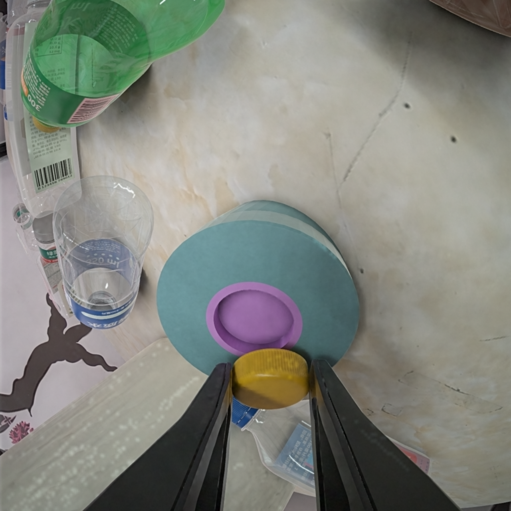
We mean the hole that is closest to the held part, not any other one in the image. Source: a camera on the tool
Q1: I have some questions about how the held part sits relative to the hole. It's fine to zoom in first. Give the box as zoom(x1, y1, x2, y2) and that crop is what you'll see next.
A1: zoom(170, 260, 370, 460)
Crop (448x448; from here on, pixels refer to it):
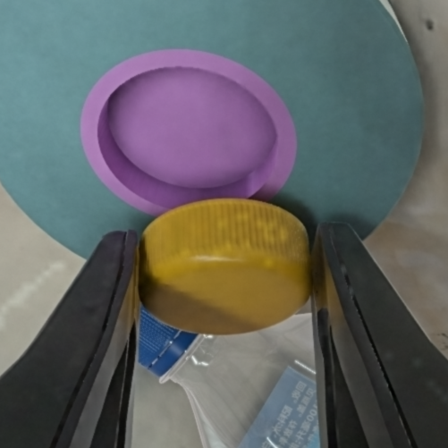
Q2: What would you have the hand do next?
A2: Tilt the held part's tail end 8° left and 8° toward the camera, pivoting on its leading end. Move the held part 0.009 m left and 0.017 m toward the camera. Then guide it straight in.
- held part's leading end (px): [223, 248]
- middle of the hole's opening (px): [186, 145]
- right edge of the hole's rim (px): [276, 159]
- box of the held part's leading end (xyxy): [139, 197, 307, 289]
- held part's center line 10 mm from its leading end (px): [225, 296]
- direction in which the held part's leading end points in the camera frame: [0.00, -0.51, 0.86]
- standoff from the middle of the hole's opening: 0.006 m
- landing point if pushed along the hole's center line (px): [226, 224]
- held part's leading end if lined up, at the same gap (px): [180, 169]
